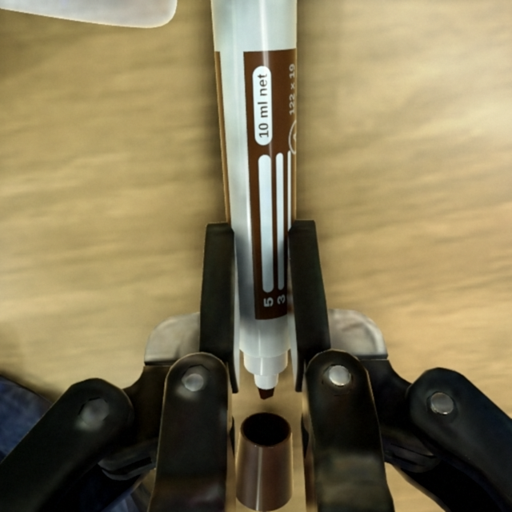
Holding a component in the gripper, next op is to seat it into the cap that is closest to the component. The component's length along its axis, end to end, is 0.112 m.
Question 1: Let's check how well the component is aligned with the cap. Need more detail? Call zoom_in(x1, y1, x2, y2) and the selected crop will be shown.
zoom_in(150, 300, 350, 500)
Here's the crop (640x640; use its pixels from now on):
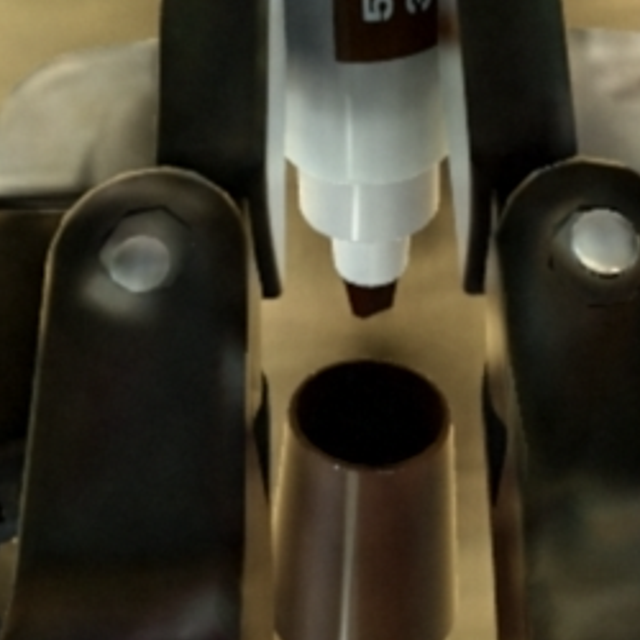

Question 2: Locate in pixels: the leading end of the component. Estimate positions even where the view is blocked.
(376, 316)

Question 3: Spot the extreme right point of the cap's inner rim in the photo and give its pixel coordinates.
(445, 415)

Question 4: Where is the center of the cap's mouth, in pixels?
(369, 411)

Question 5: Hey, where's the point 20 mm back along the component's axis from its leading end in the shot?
(370, 136)

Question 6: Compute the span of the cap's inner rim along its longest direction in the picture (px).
150

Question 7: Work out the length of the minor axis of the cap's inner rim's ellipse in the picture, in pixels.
103

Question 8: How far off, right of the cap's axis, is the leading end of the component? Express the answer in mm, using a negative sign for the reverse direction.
0

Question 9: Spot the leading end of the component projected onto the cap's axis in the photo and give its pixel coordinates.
(373, 344)

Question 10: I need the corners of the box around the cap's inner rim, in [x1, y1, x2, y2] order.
[294, 361, 444, 464]

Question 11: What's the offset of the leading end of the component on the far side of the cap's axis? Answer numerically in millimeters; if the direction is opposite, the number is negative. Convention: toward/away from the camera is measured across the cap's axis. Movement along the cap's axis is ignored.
4

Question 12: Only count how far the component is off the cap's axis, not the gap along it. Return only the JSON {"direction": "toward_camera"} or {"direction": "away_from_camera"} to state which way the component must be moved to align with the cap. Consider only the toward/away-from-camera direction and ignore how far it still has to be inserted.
{"direction": "toward_camera"}

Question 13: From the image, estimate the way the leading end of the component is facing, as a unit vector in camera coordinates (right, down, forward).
[0.03, 0.91, 0.41]

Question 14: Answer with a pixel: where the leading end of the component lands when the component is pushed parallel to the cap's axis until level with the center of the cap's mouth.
(373, 381)

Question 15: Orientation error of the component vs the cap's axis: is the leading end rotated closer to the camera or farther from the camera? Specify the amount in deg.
2.4° farther

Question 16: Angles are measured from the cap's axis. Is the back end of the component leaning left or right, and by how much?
Left, 3.7°

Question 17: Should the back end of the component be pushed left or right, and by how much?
Right, 3.7°
